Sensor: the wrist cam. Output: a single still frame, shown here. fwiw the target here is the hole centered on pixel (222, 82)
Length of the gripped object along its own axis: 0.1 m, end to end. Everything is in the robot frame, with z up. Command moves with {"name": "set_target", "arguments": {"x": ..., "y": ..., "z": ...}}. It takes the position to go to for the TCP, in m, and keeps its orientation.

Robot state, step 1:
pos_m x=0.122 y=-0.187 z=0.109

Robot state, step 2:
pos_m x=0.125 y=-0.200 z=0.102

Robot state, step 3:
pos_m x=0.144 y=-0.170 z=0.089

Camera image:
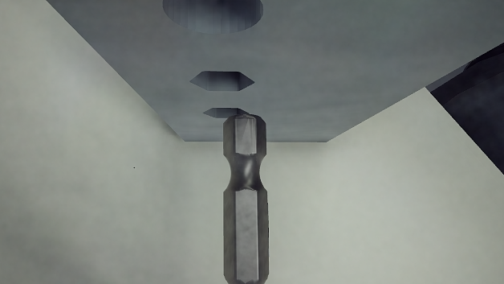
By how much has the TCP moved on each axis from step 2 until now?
x=0.019 y=0.030 z=-0.013
